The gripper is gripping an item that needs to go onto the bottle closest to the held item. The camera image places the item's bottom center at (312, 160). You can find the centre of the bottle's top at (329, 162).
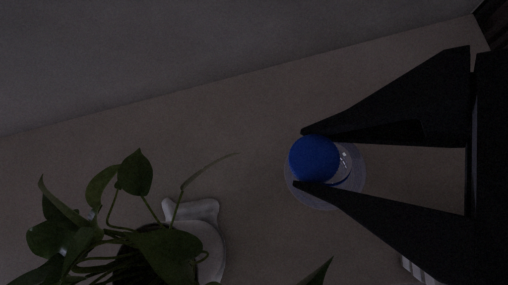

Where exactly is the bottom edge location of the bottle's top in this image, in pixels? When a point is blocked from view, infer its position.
(331, 183)
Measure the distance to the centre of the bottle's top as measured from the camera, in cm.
14.7 cm
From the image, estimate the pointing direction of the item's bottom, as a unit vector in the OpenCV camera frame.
[0.21, 0.22, 0.95]
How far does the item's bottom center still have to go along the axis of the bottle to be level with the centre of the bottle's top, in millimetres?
Unclear when looking along the axis: probably 0 to 9 mm. A look from the side would help.
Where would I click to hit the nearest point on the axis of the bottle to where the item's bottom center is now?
(330, 161)
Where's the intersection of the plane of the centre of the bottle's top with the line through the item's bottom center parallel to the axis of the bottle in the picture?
(312, 161)
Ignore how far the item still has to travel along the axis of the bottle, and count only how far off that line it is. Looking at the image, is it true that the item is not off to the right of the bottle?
Yes
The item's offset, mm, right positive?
-10.5 mm
